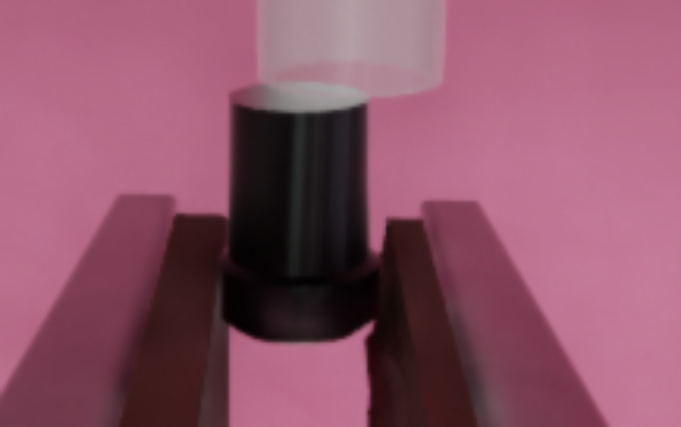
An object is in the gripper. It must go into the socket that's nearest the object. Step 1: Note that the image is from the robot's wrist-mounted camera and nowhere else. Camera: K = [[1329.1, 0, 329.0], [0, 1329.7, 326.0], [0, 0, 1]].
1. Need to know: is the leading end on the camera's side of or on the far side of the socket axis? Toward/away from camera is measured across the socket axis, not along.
camera's side

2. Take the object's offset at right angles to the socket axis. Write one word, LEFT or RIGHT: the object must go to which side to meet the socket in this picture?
RIGHT

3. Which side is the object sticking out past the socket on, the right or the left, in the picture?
left

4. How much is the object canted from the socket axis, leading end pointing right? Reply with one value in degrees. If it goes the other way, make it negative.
0

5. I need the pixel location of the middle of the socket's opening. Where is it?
(349, 77)

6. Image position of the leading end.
(298, 96)

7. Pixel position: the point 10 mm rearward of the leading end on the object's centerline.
(298, 285)

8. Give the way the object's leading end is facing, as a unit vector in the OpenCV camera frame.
[0.01, -0.93, -0.37]

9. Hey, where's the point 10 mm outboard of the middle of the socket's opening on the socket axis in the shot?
(346, 261)

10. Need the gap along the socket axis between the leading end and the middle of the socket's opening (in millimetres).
0.4 mm

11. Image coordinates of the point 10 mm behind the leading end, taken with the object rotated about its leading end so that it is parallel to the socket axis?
(297, 285)

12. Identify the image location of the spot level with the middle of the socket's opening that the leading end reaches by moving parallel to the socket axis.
(298, 88)

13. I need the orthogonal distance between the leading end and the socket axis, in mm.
3.9 mm
